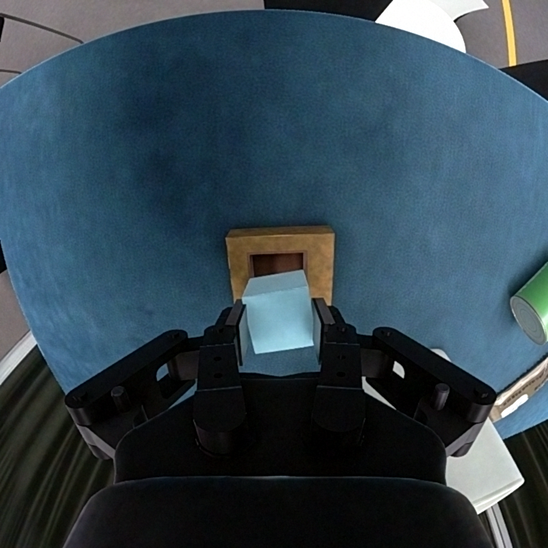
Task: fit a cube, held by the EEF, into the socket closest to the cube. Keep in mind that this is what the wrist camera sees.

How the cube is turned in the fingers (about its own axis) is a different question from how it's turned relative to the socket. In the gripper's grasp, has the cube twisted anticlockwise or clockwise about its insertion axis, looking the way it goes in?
Anticlockwise

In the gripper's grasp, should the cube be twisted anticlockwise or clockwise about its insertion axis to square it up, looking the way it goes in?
Clockwise

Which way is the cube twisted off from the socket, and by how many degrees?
Counterclockwise, 7.8°

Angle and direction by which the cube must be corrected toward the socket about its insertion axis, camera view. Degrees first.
7.8° clockwise

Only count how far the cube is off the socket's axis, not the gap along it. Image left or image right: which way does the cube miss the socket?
Image right

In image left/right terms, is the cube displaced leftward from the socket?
No

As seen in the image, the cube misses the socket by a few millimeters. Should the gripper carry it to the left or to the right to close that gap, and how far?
To the left, 1.8 mm

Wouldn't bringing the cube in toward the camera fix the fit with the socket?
Yes

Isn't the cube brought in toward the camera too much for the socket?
No

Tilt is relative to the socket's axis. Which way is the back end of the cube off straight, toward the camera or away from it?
Toward the camera, by 10.7°.
